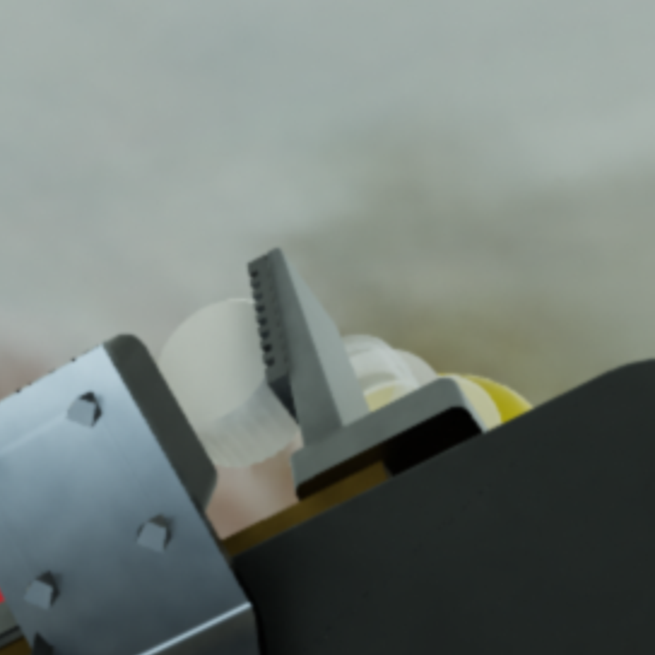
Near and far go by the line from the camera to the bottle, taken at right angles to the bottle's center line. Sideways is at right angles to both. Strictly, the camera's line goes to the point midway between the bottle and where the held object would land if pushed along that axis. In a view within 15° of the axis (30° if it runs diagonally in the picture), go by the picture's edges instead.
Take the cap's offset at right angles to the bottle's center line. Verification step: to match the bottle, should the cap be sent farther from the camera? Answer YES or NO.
YES

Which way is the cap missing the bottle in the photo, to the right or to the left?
It's missing it to the left.
